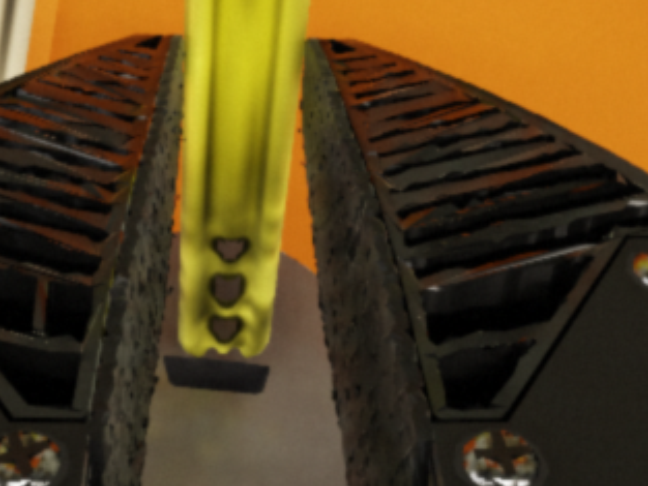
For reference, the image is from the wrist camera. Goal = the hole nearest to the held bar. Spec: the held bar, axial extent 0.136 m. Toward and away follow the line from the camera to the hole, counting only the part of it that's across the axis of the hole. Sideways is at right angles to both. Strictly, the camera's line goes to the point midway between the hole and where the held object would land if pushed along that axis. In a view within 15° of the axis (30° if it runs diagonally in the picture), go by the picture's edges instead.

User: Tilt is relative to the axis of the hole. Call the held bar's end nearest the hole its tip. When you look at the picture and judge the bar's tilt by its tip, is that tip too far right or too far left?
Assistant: The tip is too far right.
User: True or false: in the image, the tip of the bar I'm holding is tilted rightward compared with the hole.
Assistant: True
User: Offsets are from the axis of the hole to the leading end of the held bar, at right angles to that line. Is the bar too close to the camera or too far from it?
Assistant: Too far
